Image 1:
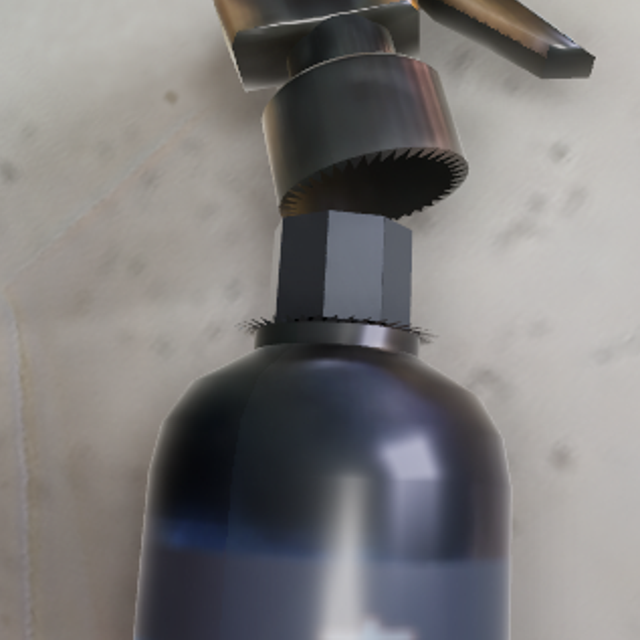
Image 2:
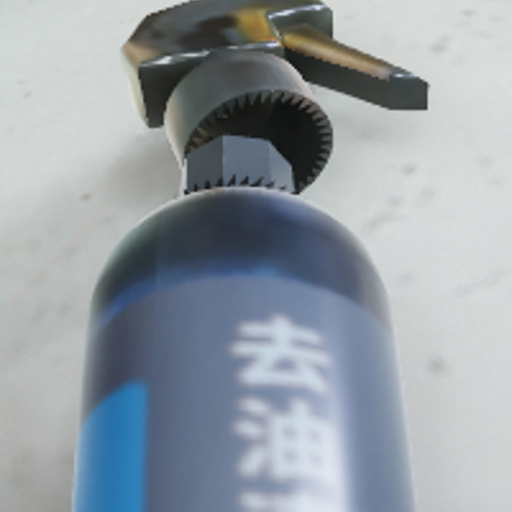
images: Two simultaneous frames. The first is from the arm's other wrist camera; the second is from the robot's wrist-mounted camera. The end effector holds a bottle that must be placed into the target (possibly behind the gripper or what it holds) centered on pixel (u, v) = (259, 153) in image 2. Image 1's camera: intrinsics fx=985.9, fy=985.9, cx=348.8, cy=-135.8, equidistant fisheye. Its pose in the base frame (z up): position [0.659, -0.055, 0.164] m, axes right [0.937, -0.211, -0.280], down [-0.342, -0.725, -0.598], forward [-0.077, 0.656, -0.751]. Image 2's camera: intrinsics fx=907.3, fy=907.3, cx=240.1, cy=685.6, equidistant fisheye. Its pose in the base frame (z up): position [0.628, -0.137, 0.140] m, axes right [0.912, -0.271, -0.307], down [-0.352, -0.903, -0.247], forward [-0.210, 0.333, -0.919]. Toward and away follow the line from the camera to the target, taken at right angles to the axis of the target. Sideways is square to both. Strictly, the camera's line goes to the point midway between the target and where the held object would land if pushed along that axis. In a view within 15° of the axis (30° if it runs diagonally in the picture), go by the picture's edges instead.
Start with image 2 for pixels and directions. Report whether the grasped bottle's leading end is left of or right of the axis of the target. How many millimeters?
left, 5.9 mm

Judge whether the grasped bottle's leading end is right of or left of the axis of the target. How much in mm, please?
left, 5.9 mm

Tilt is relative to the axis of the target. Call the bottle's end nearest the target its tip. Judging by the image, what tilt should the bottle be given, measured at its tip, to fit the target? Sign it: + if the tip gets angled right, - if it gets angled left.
-15°

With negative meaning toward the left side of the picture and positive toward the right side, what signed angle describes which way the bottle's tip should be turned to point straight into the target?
-15°
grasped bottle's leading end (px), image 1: (342, 231)
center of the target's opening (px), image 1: (375, 193)
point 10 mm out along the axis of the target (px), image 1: (390, 253)
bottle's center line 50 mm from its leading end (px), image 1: (325, 564)
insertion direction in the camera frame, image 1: [-0.21, -0.72, 0.66]
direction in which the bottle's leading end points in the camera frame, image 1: [0.04, -0.78, 0.62]
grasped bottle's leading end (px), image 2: (235, 175)
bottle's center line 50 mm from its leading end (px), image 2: (241, 388)
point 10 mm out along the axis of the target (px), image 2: (275, 183)
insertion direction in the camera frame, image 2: [-0.27, -0.90, 0.33]
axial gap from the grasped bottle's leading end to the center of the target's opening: 5.0 mm
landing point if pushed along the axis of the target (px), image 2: (228, 160)
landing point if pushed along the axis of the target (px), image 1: (335, 202)

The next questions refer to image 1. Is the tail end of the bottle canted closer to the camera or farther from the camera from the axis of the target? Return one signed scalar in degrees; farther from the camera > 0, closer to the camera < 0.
3
